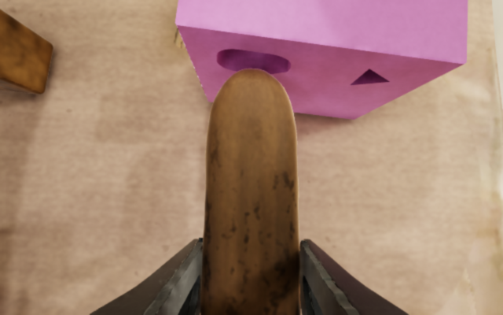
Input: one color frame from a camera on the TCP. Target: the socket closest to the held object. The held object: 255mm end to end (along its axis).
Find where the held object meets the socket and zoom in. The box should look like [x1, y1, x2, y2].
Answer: [110, 0, 420, 310]
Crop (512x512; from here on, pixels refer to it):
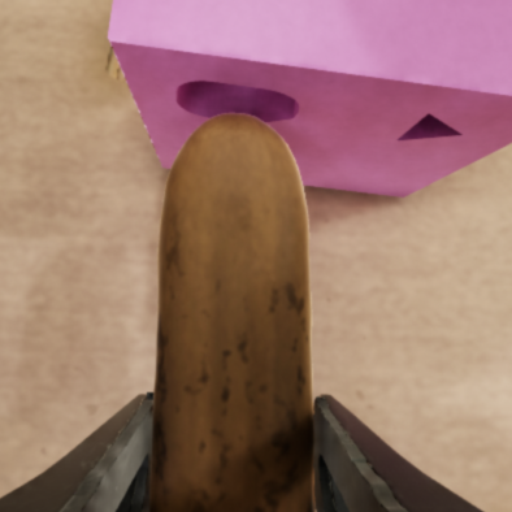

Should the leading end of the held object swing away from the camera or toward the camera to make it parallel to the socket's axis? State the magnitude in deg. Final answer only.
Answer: Toward, 1.7 degrees

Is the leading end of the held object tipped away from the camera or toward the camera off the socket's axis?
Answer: Away

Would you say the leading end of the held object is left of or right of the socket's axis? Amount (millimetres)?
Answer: 0.0 mm

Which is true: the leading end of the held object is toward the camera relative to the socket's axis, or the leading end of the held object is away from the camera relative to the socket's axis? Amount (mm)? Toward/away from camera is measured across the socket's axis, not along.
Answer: 0.0 mm

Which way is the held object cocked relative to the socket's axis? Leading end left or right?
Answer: Left

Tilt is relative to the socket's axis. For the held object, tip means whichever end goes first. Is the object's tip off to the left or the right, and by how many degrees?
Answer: The left, 5.5°

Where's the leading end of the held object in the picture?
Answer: (235, 116)

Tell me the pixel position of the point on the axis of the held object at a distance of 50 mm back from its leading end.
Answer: (233, 305)

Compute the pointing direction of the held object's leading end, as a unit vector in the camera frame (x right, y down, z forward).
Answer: [0.01, -0.99, 0.12]

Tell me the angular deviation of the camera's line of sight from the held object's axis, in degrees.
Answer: 62.1 degrees

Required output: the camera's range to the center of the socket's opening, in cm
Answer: 10.7 cm

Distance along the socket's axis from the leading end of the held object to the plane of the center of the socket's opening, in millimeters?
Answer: 3.0 mm

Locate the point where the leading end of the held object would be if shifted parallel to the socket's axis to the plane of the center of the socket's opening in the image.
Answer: (237, 105)

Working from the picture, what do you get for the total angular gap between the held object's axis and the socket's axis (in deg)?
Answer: 5.8 degrees
